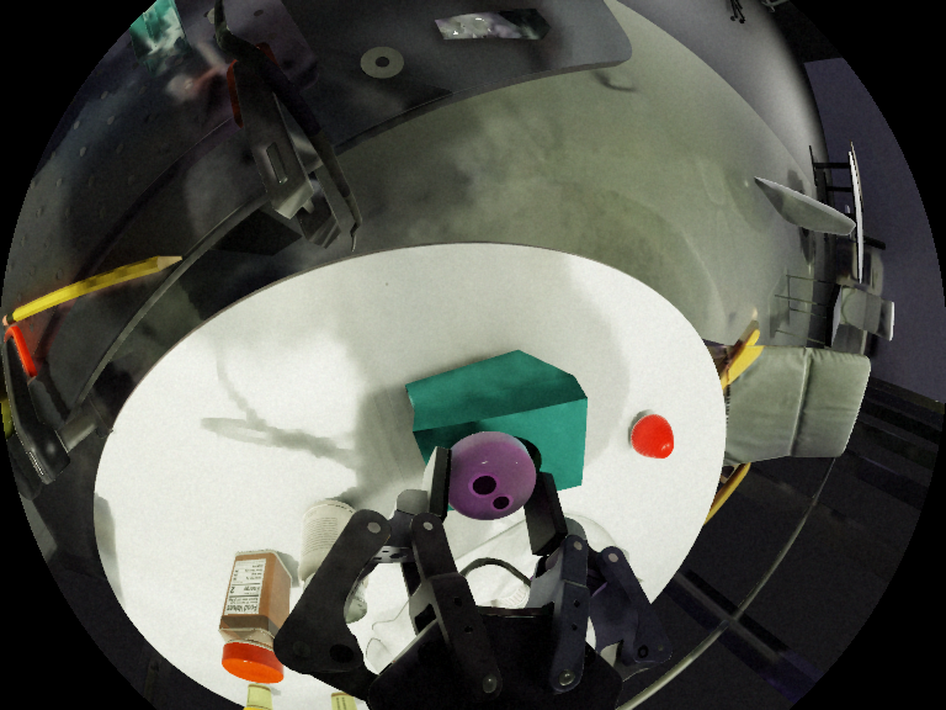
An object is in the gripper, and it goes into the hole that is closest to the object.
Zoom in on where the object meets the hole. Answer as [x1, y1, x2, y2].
[380, 360, 580, 560]
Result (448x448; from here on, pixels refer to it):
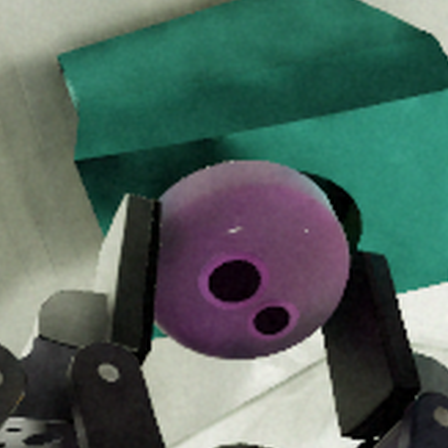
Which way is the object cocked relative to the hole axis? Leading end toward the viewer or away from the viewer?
Away
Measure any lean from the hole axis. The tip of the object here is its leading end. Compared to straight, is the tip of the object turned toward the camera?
No
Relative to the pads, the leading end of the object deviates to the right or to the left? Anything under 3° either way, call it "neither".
neither
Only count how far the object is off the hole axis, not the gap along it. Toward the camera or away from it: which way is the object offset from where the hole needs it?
Toward
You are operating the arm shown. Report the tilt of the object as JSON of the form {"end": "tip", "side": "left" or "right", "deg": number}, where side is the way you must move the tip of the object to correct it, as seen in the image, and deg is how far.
{"end": "tip", "side": "right", "deg": 4}
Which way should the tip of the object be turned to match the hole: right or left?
Right
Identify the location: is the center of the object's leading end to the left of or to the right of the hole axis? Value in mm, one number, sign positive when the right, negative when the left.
-6
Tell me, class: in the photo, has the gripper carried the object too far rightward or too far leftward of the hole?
It has carried it too far leftward.
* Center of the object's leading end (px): (237,246)
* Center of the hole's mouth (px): (262,243)
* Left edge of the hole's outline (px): (162,258)
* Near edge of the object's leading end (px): (221,159)
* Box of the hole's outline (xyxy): [162, 170, 362, 304]
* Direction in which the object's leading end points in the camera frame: [-0.11, -0.25, 0.96]
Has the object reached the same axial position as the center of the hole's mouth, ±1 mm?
No
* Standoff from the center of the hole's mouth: 14 mm
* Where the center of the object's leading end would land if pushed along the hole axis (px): (231,203)
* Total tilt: 14°
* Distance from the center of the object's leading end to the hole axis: 17 mm
